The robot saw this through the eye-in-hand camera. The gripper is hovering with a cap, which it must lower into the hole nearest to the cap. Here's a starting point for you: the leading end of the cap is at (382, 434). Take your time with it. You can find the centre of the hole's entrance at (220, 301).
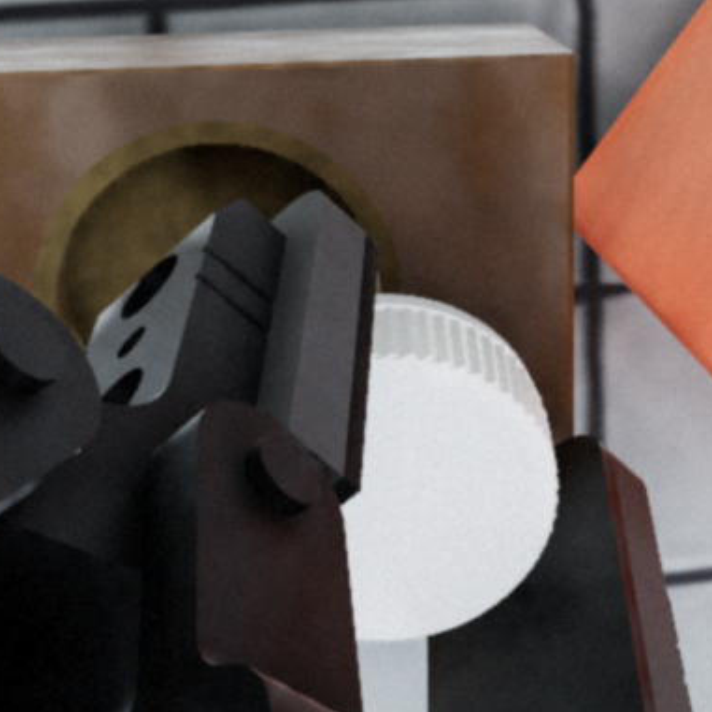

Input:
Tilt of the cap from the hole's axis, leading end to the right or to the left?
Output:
Right
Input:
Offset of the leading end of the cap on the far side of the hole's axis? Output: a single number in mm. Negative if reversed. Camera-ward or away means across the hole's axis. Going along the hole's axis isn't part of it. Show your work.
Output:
Leading end at (382, 434), hole at (220, 301)
Gap along the axis ≈ 13.8 mm
Pushed straight in, it lands at (371, 384)
Its miss has a component of 97.3 px further from the camera
Scale that way ≈ 9.73 px/mm
Offset = 97.3 / 9.73 = 10.0 mm
So: +10.0
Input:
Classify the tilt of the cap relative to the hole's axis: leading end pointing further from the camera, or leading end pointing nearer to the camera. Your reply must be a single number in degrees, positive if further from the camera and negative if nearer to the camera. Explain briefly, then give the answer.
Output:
If it were straight, the cap would be seen about 22° from end-on
It's seen about 32° from end-on
Its back end leans 32 - 22 = 10° further from the camera, so its leading end points nearer to the camera
So: -10
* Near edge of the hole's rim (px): (204, 143)
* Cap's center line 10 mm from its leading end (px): (387, 497)
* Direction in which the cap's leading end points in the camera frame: [-0.10, -0.46, 0.88]
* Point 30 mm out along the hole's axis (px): (213, 409)
